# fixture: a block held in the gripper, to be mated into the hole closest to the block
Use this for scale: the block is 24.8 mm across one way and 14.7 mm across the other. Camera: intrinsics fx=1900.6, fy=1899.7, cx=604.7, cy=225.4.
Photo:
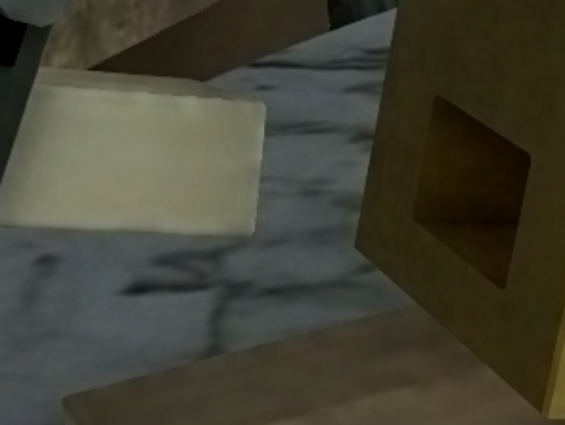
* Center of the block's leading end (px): [224, 155]
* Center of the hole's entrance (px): [468, 188]
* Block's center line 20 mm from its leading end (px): [44, 143]
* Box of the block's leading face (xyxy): [184, 78, 269, 238]
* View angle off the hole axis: 63.0 deg
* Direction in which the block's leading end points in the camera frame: [0.86, 0.04, 0.51]
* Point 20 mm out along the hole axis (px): [304, 178]
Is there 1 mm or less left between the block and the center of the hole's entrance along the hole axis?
No
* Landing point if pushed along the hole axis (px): [430, 169]
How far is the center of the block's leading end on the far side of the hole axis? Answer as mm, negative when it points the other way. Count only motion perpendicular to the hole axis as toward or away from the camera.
10.3
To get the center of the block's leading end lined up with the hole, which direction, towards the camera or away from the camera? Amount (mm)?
Towards, 10.3 mm
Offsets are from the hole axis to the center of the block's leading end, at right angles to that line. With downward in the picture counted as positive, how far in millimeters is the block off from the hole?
-1.9 mm
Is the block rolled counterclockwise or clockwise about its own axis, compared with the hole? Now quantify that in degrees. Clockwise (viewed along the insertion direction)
Counterclockwise, 9.1 deg
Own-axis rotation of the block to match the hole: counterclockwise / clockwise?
Clockwise
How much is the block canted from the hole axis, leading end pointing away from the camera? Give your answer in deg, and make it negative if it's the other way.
-0.5
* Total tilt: 0.7 deg
